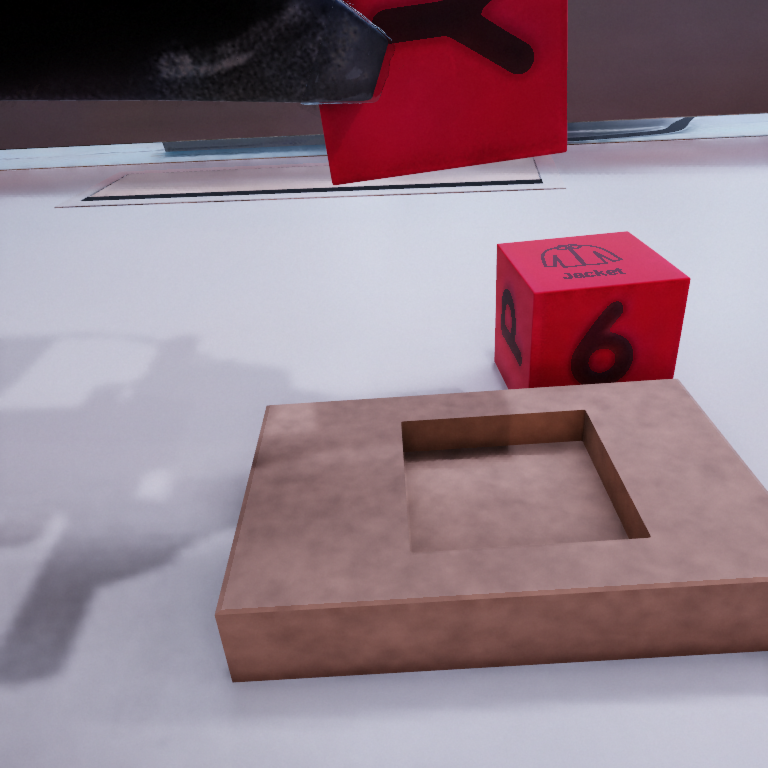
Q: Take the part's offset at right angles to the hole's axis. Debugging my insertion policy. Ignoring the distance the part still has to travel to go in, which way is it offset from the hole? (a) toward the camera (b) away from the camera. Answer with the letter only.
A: b
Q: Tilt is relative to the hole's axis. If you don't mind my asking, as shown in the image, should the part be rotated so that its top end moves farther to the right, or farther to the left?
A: Its top end should move 4° farther to the right.
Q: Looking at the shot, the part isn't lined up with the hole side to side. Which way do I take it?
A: Right
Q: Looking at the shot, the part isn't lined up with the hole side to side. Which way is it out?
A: Left
